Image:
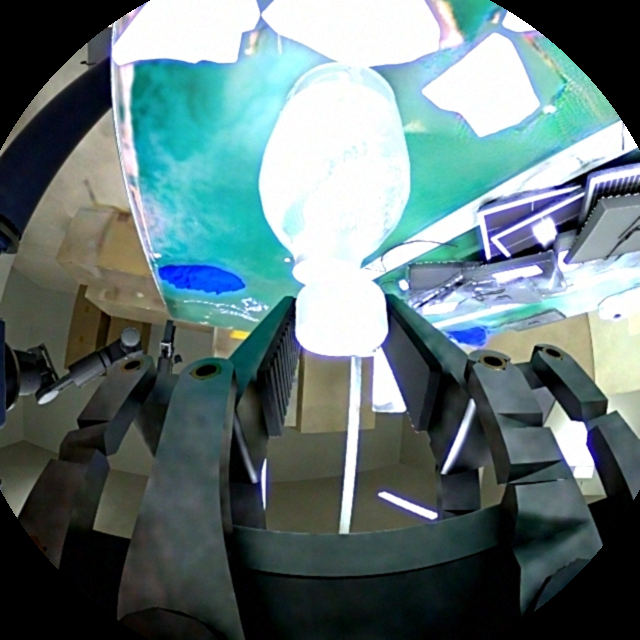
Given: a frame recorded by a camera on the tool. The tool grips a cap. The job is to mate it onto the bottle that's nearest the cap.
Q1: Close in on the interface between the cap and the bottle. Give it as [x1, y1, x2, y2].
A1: [290, 250, 460, 420]
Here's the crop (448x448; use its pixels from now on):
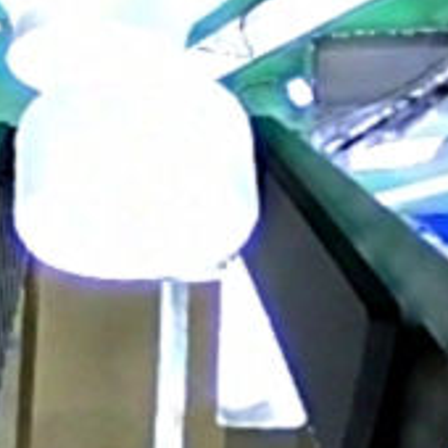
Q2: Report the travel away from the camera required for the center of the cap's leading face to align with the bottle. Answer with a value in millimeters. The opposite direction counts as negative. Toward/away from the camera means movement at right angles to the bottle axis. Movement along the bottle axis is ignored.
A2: 6.0
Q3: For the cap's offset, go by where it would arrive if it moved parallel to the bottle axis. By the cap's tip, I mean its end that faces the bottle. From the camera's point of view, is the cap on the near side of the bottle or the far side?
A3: The near side.
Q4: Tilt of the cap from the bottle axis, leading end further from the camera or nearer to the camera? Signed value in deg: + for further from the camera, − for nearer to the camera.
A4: 13
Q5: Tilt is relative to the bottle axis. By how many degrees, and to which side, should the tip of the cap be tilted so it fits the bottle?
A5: 3° to the right
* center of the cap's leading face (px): x=132, y=136
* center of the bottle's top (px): x=96, y=65
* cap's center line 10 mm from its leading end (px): x=135, y=193
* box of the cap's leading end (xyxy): [17, 63, 248, 191]
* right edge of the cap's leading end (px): x=246, y=136
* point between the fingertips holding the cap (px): x=131, y=179
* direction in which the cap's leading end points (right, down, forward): [0.00, -0.88, 0.48]
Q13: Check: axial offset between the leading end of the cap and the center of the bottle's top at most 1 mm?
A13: no
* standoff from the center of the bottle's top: 14.7 mm
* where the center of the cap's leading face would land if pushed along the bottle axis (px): x=135, y=51
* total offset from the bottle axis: 8.7 mm
